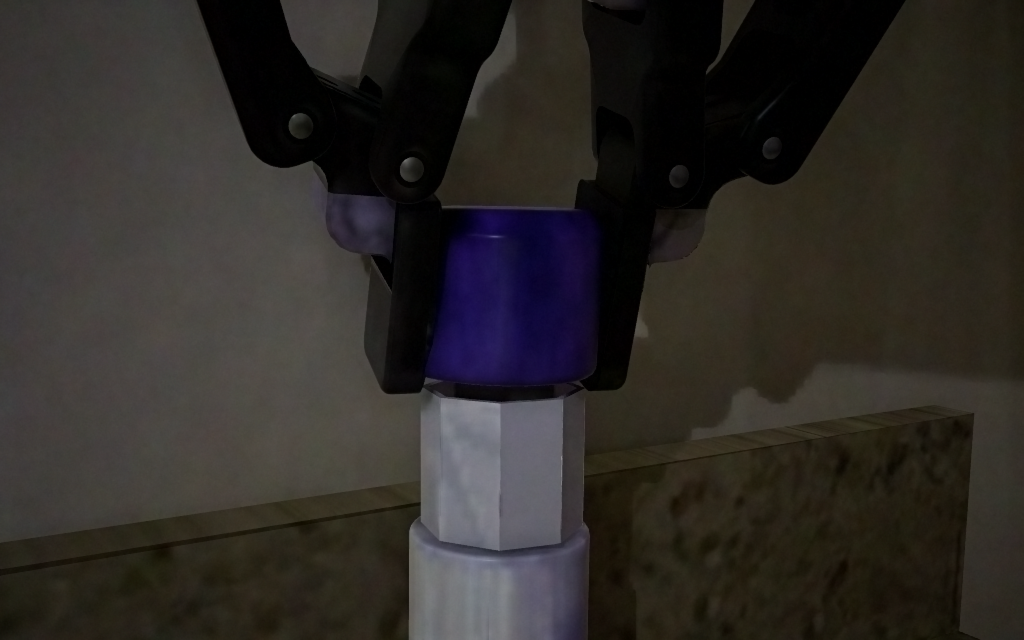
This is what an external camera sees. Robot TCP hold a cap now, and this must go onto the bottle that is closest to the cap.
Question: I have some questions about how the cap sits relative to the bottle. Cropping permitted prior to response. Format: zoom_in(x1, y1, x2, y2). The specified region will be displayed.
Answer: zoom_in(340, 140, 670, 470)
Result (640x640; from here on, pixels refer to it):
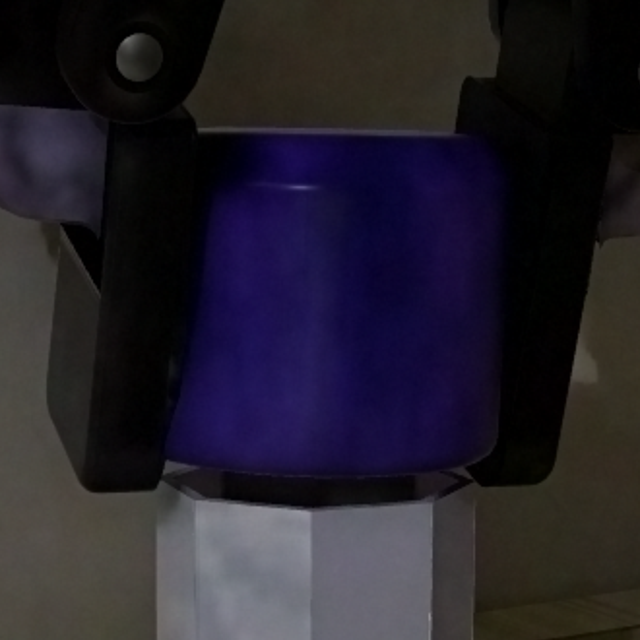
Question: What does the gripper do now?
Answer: It's lined up and straight, so push it straight on.
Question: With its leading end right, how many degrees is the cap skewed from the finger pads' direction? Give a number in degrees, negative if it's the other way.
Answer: 0
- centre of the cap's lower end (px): (312, 450)
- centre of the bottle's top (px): (314, 479)
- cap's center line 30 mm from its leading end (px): (319, 144)
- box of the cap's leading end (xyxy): [129, 424, 496, 481]
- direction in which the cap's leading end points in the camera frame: [-0.02, 0.99, 0.11]
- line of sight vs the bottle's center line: 79°
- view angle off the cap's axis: 81°
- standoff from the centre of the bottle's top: 3.0 mm
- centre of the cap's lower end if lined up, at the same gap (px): (314, 449)
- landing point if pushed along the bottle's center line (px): (312, 480)
